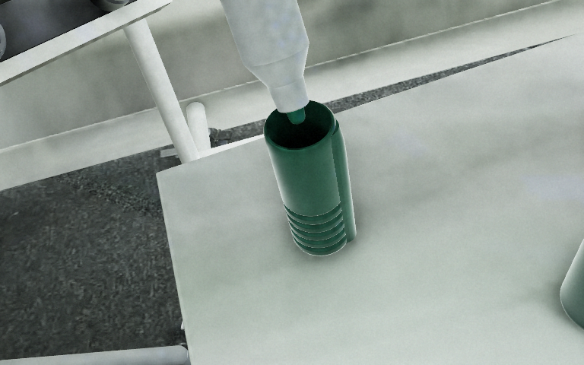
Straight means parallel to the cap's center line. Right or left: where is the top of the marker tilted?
left
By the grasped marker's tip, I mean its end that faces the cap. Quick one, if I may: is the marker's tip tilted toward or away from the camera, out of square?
Toward
